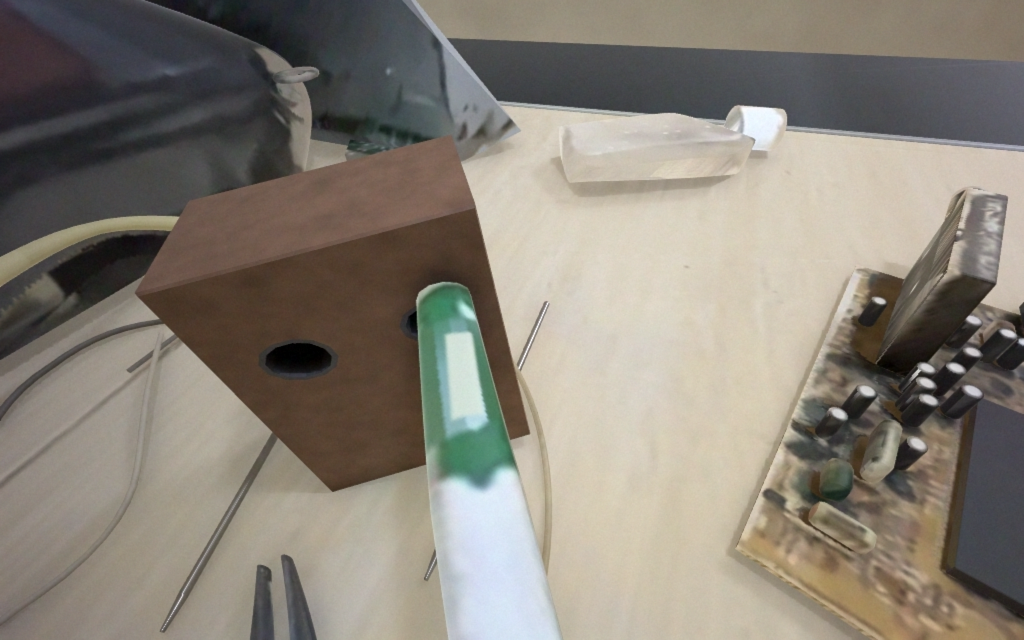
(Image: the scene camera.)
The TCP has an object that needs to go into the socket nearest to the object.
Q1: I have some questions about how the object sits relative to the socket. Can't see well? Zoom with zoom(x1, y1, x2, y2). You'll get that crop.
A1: zoom(260, 110, 630, 480)
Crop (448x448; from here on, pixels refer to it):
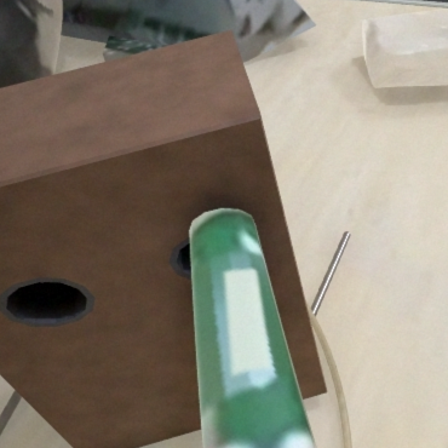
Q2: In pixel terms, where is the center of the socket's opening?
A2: (214, 257)
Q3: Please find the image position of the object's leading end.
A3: (222, 226)
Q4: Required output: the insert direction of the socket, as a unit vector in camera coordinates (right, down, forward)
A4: [-0.22, -0.66, 0.71]
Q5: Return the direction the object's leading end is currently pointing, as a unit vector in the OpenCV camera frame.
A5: [-0.22, -0.75, 0.62]
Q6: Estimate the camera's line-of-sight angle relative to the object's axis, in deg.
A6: 47
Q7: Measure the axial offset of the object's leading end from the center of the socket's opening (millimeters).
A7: 2.1
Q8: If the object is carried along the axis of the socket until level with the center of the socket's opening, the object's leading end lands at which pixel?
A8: (221, 219)
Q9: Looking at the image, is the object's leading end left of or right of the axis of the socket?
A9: Right
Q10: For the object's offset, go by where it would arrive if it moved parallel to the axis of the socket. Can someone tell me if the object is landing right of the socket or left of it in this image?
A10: It's landing right of it.
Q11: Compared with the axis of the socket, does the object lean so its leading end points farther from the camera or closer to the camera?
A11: Closer
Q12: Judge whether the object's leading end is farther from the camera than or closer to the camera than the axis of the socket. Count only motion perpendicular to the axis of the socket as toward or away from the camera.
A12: Closer
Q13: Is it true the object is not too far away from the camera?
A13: Yes
